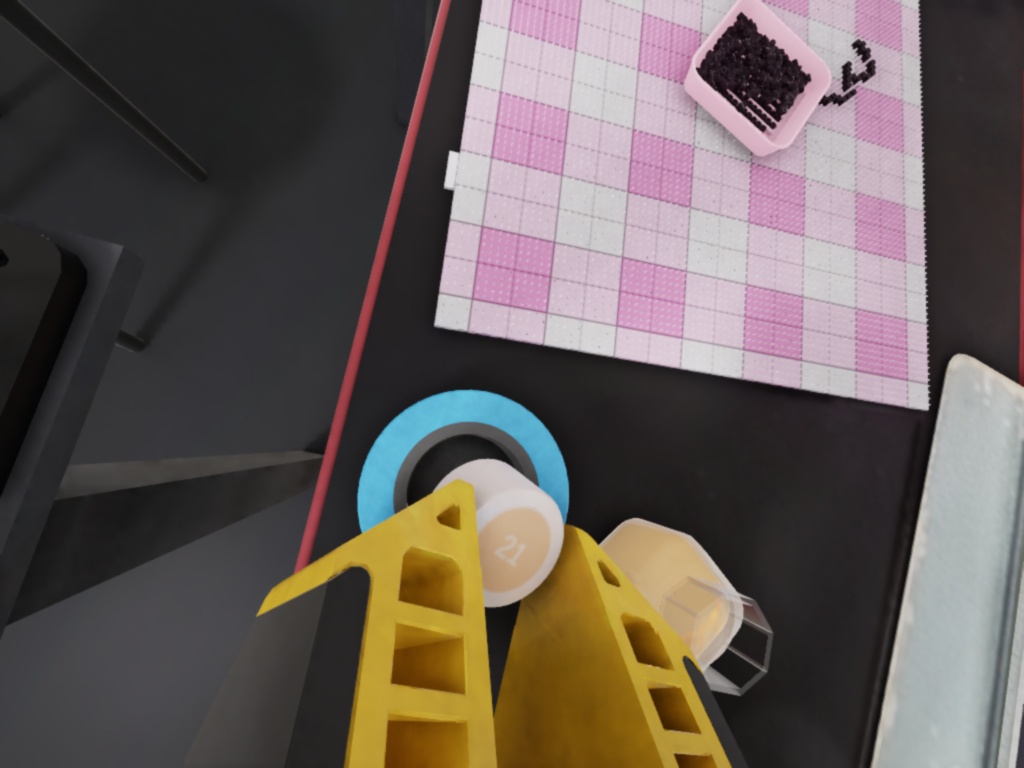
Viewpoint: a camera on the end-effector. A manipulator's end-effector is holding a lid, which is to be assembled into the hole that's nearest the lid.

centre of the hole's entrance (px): (468, 495)
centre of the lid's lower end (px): (477, 511)
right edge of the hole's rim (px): (528, 493)
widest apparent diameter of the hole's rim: 126 px
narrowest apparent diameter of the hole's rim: 120 px
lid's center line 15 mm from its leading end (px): (504, 541)
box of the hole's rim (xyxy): [406, 434, 527, 558]
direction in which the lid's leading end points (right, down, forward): [-0.47, -0.20, 0.86]
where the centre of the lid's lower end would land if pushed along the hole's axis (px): (471, 505)
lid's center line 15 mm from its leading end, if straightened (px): (487, 521)
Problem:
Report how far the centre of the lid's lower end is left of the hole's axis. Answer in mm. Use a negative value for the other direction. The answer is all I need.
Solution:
-1
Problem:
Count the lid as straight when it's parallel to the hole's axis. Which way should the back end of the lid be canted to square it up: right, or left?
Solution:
It should be canted left.
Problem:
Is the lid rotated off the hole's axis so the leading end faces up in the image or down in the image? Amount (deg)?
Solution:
up, 18.2°
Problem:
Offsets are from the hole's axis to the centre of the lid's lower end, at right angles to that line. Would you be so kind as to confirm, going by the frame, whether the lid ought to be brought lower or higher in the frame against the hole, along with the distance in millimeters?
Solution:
Higher, 3 mm
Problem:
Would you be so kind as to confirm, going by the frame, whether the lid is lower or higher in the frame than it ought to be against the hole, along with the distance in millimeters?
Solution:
Lower, 3 mm
